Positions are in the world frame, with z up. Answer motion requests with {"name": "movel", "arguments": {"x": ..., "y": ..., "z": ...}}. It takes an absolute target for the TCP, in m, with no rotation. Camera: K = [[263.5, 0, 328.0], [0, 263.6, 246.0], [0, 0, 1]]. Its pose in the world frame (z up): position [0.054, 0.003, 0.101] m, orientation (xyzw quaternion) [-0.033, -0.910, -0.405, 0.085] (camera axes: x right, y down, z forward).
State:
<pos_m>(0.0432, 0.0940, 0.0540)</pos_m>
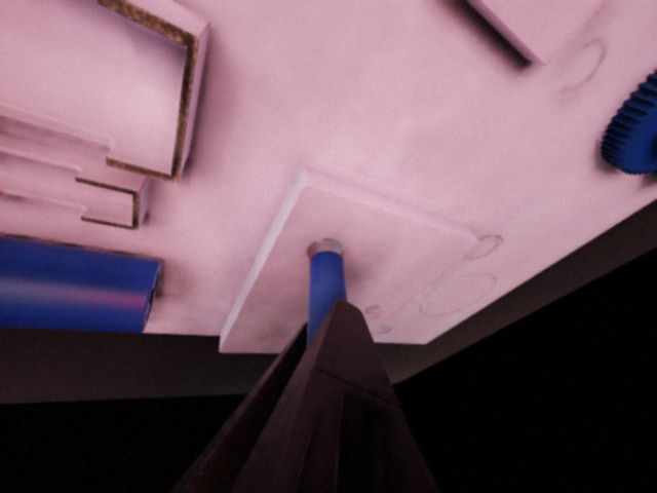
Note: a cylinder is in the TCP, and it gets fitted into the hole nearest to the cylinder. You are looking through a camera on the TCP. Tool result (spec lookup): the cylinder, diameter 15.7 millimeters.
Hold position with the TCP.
{"name": "movel", "arguments": {"x": 0.0432, "y": 0.0940, "z": 0.0540}}
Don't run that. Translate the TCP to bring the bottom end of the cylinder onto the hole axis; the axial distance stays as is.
{"name": "movel", "arguments": {"x": 0.0430, "y": 0.0944, "z": 0.0540}}
